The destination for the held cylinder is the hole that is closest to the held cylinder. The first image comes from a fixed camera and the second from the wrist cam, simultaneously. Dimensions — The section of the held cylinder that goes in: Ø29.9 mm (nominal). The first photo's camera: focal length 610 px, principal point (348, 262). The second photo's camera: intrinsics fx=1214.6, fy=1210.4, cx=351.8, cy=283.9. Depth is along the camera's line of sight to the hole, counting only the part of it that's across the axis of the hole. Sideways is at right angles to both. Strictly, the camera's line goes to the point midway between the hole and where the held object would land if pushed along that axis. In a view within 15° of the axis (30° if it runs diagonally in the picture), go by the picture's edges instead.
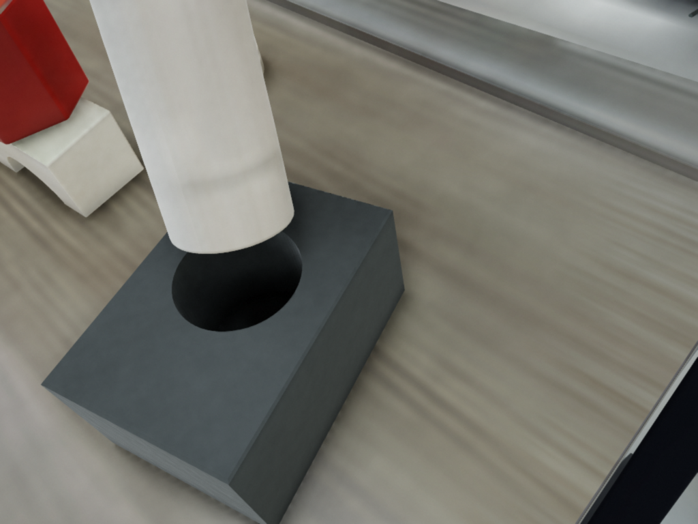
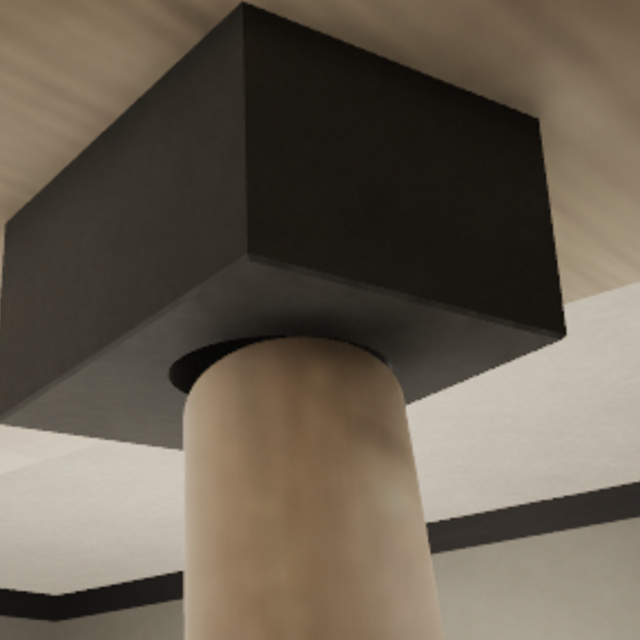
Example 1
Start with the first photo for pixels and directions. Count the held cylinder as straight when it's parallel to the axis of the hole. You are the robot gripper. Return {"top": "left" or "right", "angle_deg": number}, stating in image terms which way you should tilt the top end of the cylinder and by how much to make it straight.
{"top": "left", "angle_deg": 10}

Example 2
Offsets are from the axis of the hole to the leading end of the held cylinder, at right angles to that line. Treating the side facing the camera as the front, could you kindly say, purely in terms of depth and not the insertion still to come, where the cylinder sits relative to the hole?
Behind it

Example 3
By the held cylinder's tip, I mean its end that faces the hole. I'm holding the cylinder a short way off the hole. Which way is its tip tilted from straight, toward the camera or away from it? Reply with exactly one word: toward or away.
toward

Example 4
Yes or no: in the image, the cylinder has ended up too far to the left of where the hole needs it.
No

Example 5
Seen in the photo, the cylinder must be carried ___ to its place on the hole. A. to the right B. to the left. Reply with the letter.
B
